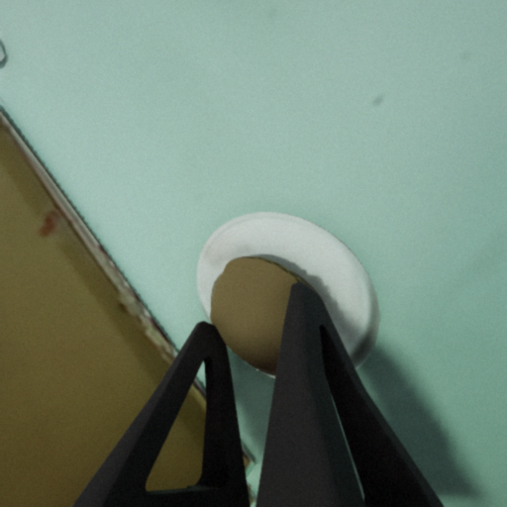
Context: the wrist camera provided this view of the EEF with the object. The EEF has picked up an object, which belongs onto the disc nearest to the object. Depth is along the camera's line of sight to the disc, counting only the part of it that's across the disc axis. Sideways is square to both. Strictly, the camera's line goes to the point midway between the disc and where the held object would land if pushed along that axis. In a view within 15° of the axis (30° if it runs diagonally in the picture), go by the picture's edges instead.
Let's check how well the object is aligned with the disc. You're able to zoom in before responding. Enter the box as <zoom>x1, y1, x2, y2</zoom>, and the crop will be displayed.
<zoom>130, 180, 370, 420</zoom>
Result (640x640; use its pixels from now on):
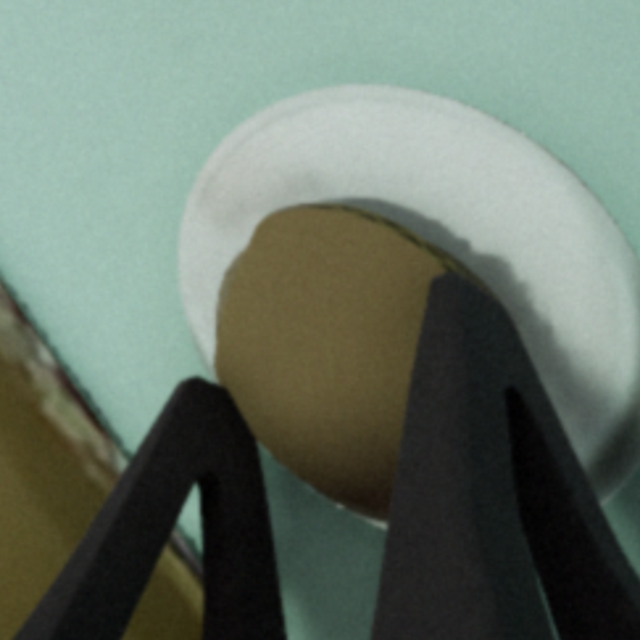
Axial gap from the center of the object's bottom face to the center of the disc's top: 1.5 mm
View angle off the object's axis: 43°
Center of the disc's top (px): x=356, y=379
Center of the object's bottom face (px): x=348, y=359
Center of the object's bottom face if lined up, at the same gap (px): x=352, y=384
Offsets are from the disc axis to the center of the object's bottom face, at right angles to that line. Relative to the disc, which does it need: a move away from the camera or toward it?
away
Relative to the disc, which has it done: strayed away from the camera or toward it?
toward
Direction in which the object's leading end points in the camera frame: [0.47, -0.34, 0.81]
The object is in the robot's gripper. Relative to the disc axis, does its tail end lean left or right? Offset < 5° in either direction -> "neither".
neither
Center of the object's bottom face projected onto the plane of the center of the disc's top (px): x=352, y=354
